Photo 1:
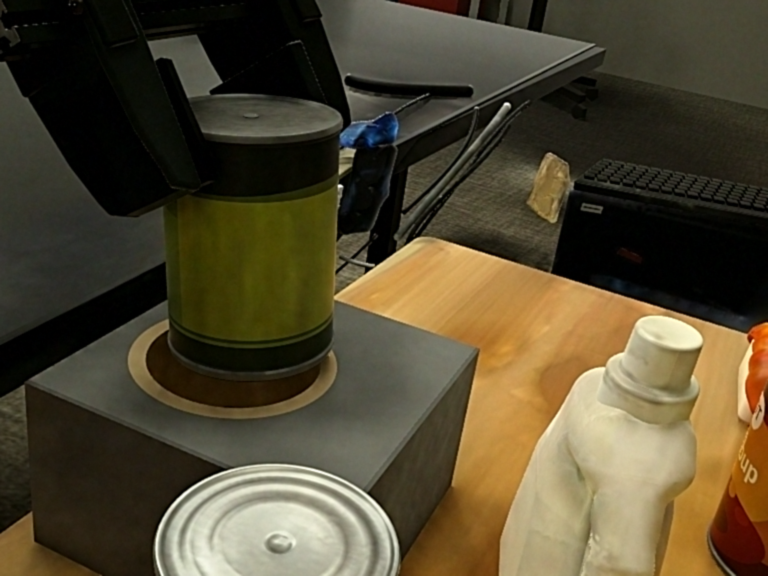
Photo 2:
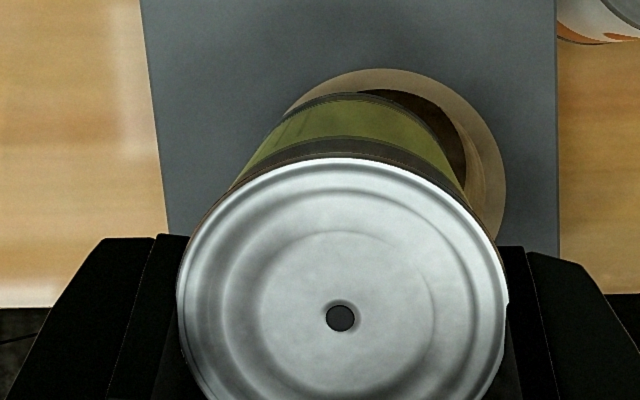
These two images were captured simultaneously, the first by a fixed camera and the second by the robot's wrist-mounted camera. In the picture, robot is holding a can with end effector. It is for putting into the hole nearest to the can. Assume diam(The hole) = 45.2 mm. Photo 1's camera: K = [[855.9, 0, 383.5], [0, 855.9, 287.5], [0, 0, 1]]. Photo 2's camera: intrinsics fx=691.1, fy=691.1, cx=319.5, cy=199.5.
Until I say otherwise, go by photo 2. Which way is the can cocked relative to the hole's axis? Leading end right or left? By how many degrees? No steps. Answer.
1 degree left

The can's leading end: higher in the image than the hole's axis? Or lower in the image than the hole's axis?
Higher

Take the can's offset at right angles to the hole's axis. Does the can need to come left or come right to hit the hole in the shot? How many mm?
Right, 6 mm

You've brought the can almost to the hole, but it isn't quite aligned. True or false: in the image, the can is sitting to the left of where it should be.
True

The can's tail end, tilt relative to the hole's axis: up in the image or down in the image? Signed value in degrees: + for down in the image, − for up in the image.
5

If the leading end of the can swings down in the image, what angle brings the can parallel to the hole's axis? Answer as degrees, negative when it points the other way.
5

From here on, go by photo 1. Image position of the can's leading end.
(252, 340)

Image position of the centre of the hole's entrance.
(234, 358)

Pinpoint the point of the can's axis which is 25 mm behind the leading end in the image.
(251, 253)

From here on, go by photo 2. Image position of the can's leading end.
(350, 194)

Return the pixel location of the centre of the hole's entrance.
(379, 194)

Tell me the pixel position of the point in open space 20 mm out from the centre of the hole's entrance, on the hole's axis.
(380, 215)

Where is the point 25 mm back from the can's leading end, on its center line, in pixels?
(347, 231)

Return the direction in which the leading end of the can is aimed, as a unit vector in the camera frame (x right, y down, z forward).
[0.06, -0.28, 0.96]

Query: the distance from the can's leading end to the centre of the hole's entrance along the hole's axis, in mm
3

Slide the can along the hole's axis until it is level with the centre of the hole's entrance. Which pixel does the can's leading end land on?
(350, 191)

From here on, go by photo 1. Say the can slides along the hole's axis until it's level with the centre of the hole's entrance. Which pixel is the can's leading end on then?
(251, 349)
